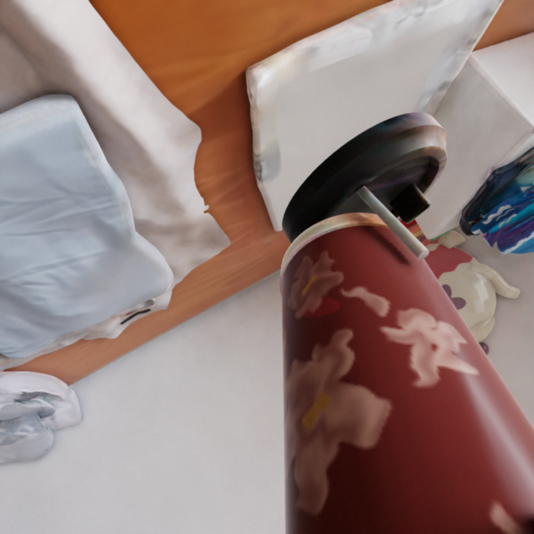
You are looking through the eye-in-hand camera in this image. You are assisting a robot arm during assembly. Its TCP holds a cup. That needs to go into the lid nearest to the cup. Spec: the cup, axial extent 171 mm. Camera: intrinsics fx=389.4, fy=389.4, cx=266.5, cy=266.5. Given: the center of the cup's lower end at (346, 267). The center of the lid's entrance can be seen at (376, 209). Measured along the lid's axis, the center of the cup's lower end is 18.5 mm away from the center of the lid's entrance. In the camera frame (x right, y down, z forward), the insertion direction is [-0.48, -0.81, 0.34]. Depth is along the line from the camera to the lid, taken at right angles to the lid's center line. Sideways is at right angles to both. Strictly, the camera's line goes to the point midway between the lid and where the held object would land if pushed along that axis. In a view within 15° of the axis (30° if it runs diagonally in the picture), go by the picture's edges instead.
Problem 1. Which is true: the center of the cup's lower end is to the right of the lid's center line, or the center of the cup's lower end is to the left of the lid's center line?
left

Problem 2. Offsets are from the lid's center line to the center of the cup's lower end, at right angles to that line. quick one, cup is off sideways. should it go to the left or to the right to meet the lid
to the right

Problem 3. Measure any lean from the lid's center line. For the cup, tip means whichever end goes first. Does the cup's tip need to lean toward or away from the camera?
It needs to lean toward the camera.

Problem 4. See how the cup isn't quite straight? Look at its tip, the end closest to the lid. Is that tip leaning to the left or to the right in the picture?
Right

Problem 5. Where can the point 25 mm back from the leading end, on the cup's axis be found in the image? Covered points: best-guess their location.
(358, 305)

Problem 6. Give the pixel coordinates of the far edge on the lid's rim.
(384, 227)

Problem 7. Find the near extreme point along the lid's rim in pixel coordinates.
(365, 184)

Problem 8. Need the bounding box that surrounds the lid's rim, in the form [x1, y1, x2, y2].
[315, 156, 439, 251]

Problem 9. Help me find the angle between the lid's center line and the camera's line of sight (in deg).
72

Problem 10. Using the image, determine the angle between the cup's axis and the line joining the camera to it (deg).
44

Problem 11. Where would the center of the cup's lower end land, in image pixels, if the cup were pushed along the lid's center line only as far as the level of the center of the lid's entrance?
(326, 237)
